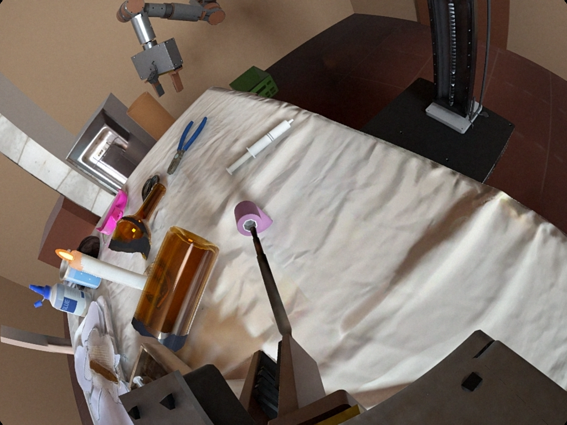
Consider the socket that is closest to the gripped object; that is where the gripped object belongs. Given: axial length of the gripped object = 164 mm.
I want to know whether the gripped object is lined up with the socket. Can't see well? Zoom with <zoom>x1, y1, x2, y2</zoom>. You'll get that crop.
<zoom>200, 170, 300, 270</zoom>
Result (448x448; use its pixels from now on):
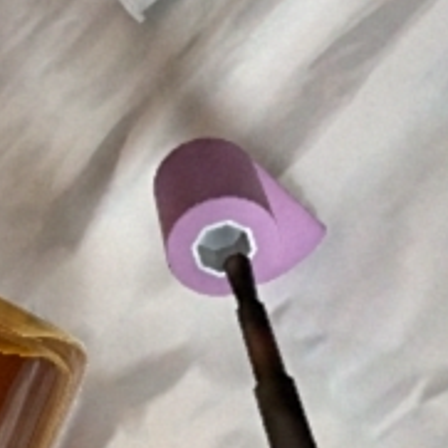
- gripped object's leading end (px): (236, 263)
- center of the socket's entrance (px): (224, 248)
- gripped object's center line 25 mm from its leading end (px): (255, 325)
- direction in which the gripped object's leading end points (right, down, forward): [-0.26, -0.47, 0.84]
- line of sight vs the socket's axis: 33°
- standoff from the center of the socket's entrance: 3.7 mm
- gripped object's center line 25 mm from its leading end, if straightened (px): (256, 326)
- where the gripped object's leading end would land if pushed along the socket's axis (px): (233, 254)
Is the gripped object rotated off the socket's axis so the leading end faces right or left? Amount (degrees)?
0°
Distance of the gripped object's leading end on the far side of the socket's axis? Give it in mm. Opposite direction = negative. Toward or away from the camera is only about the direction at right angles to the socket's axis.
2.3
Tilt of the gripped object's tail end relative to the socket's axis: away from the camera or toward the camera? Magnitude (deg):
0°
